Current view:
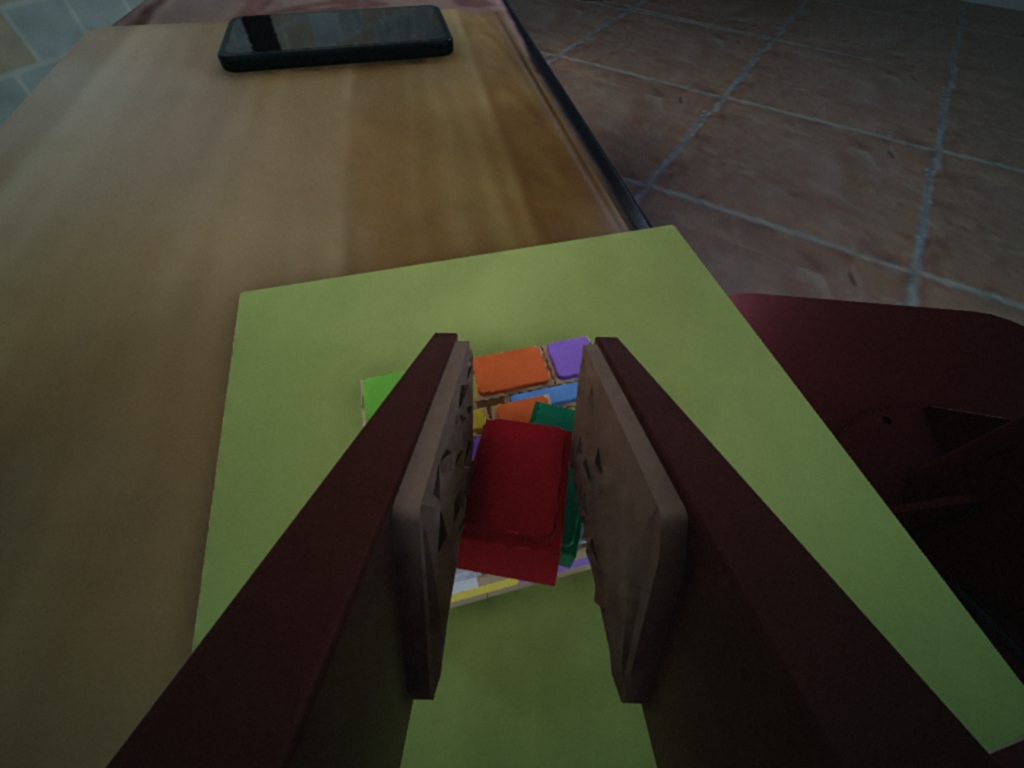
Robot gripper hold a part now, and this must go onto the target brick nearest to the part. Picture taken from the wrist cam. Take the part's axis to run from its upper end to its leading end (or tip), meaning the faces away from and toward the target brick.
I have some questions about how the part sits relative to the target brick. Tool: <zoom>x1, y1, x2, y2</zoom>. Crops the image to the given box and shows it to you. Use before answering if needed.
<zoom>160, 238, 690, 768</zoom>
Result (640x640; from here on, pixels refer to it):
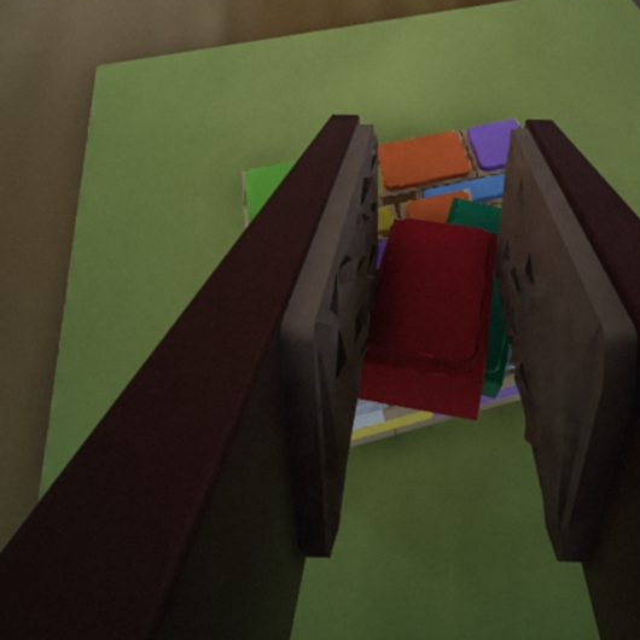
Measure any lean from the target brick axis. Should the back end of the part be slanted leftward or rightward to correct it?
It should be slanted rightward.
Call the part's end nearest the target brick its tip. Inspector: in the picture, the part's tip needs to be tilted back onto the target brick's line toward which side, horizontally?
Left
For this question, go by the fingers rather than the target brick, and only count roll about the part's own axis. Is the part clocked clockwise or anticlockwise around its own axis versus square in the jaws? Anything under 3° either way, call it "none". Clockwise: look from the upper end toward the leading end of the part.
clockwise
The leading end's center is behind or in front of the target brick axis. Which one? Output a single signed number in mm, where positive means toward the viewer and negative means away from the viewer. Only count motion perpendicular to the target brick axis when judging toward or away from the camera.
13
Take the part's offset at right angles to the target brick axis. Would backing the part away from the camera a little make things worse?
No
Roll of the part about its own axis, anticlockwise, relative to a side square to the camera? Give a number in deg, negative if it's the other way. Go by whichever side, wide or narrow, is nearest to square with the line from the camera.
-8
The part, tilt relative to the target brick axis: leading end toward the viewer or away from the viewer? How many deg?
14° toward
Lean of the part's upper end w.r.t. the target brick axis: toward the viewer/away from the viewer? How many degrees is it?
14° away
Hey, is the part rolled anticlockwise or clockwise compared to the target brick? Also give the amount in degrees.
6° anticlockwise
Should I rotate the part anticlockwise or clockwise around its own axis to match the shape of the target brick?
clockwise
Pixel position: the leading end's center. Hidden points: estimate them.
(430, 329)
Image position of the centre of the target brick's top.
(476, 276)
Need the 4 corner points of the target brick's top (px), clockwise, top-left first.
(457, 196), (530, 214), (499, 374), (413, 349)
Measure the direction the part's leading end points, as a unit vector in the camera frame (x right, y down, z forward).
[-0.01, 0.76, 0.65]
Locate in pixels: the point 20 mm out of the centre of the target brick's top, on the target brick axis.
(489, 217)
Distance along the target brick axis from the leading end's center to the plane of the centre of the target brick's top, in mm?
9 mm
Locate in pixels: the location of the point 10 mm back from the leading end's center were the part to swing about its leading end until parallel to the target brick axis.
(432, 304)
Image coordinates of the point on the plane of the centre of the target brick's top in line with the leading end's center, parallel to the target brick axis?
(429, 347)
